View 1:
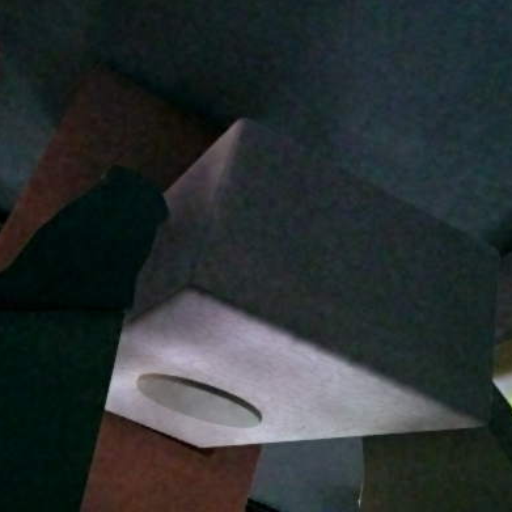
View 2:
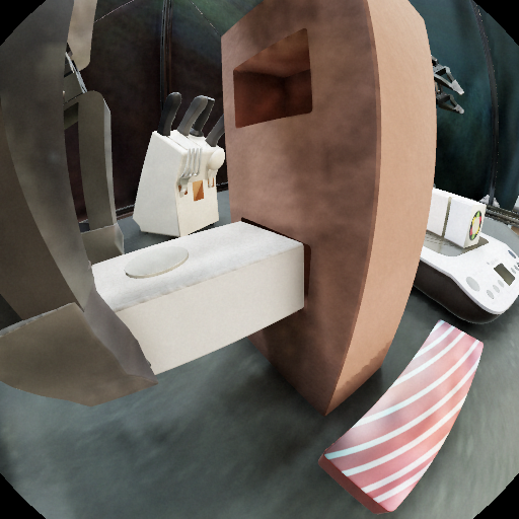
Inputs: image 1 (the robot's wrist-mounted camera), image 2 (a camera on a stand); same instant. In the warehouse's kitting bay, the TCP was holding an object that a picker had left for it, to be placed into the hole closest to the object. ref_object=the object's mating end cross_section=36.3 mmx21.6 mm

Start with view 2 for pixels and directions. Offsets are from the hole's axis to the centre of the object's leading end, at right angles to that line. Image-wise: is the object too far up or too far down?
Too far up

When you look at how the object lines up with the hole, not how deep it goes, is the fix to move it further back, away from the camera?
Yes

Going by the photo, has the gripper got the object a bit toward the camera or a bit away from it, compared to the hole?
A bit toward the camera, 2.6 mm.

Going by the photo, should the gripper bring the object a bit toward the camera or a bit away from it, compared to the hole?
A bit away from the camera, 2.6 mm.

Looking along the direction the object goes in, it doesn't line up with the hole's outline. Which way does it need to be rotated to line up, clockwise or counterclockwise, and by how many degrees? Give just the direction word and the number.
clockwise 3

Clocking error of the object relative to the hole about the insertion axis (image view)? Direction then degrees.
CCW 3 deg
